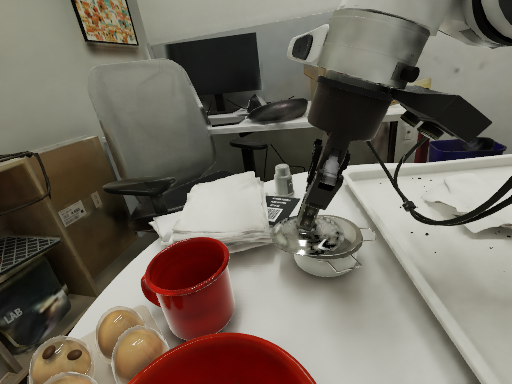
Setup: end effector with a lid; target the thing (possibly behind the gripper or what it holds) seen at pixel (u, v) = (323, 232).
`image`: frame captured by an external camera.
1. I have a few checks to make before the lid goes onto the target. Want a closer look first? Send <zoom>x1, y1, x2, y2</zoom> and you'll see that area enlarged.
<zoom>200, 140, 390, 330</zoom>
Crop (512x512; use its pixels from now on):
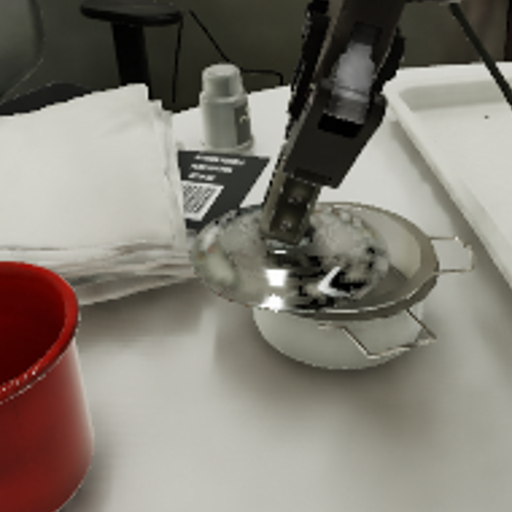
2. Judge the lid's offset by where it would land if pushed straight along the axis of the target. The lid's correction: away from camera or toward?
Away from the camera.
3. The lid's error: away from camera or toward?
Toward the camera.
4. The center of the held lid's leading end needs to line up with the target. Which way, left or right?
right
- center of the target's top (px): (333, 248)
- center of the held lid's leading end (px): (287, 250)
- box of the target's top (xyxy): [238, 200, 436, 309]
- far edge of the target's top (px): (329, 200)
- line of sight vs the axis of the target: 56°
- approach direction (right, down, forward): [0.12, 0.90, 0.41]
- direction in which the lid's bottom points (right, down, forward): [0.11, 0.90, 0.41]
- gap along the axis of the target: 10.6 mm
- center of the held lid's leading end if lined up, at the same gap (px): (333, 231)
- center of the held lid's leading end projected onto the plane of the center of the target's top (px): (288, 268)
